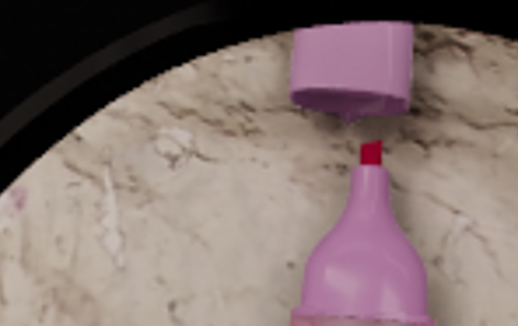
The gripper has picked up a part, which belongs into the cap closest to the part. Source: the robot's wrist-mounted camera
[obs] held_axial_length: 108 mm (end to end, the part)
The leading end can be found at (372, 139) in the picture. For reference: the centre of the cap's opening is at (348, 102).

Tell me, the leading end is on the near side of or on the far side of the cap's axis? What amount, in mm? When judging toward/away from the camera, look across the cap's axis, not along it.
far side, 1.6 mm
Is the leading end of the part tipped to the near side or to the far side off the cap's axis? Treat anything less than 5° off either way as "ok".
ok
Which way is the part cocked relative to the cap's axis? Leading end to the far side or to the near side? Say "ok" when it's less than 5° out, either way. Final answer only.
ok
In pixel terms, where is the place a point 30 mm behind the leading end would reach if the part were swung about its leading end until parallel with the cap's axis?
(361, 314)
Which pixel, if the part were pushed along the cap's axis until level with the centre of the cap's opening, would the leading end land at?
(374, 107)
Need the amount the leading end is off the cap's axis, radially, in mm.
5.2 mm
